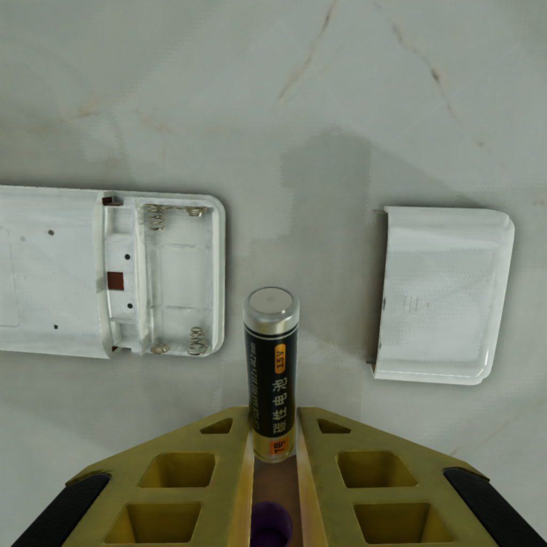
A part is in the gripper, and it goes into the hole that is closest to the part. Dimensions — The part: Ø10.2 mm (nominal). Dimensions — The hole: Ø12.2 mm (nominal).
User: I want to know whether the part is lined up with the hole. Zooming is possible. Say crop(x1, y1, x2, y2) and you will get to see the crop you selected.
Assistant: crop(120, 257, 410, 547)
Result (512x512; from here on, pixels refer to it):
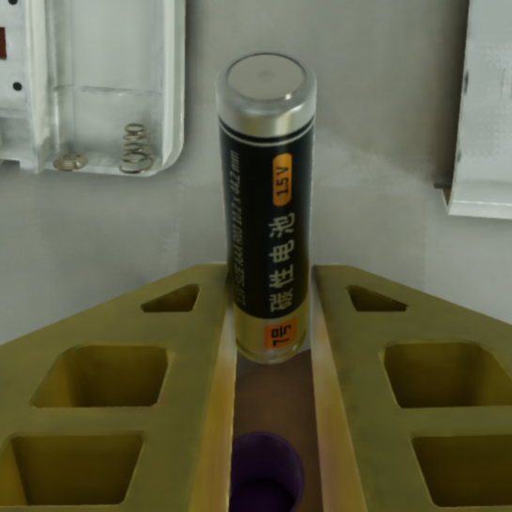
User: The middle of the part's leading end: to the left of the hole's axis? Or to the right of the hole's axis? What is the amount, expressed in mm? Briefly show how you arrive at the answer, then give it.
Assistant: Leading end at (269, 335), hole at (259, 478)
Gap along the axis ≈ 24.6 mm
Pushed straight in, it lands at (271, 424)
Its miss has a component of 14.4 px right
Scale that way ≈ 6.59 px/mm
Offset = 14.4 / 6.59 = 2.2 mm
So: Right, 2.2 mm
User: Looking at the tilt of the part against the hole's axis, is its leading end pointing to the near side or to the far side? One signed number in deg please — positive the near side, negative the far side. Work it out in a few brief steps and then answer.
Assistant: If it were straight, the part would be seen about 31° from end-on
It's seen about 32° from end-on
Its rear end leans 32 - 31 = 1° to the far side, so its leading end points to the near side
So: 1
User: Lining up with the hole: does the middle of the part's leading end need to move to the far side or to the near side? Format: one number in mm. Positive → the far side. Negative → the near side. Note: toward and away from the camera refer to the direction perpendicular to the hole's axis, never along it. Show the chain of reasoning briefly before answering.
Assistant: Leading end at (269, 335), hole at (259, 478)
Gap along the axis ≈ 24.6 mm
Pushed straight in, it lands at (271, 424)
Its miss has a component of 53.3 px to the far side
Scale that way ≈ 7.05 px/mm
Offset = 53.3 / 7.05 = 7.6 mm
So: -7.6
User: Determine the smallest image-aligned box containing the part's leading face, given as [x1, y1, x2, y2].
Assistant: [232, 303, 305, 370]
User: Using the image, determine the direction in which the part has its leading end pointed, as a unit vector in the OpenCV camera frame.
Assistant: [0.01, 0.83, 0.56]
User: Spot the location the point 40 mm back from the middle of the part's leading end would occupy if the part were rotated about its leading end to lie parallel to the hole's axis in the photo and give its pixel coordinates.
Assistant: (263, 115)
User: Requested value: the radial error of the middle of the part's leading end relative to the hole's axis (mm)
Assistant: 7.9 mm
